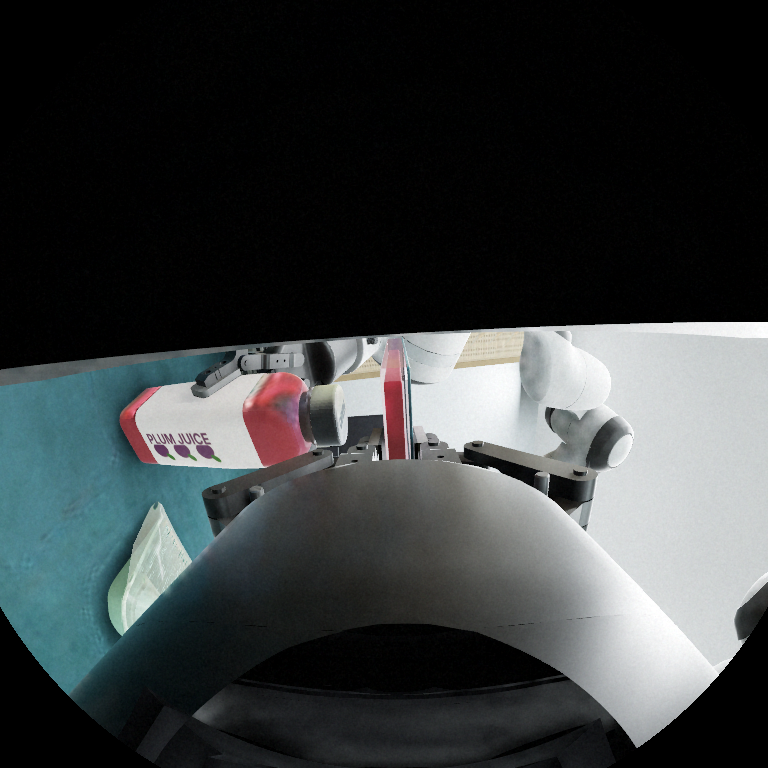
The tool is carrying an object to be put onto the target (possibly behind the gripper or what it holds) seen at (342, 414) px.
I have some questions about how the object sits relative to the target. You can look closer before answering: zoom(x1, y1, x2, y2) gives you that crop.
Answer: zoom(250, 280, 510, 540)
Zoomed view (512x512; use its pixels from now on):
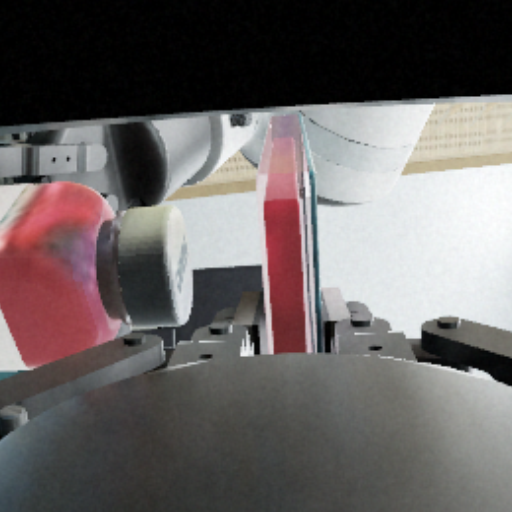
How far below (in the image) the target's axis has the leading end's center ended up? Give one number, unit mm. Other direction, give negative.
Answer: 0
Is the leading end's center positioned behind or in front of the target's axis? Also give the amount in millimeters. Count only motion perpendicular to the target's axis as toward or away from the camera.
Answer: Can't tell exactly from this view: probably between 9 mm in front and 7 mm behind. A closer look or another angle would help.
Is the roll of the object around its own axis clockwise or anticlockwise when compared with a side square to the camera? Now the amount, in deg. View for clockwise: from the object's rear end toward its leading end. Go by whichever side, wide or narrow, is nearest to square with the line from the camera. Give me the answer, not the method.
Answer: anticlockwise, 19.7°
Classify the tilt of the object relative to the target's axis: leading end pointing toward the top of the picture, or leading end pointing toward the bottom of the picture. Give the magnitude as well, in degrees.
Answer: up, 1.3°
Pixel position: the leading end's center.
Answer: [273, 259]
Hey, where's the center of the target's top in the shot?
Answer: [182, 264]
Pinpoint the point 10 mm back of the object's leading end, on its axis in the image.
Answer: [301, 257]
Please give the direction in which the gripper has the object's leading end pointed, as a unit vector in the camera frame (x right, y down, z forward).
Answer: [-1.00, 0.06, 0.05]
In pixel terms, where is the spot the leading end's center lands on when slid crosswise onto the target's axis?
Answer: [273, 258]
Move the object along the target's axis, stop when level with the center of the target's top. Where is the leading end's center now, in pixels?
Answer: [182, 265]
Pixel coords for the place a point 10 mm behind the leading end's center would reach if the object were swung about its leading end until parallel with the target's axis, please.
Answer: [301, 257]
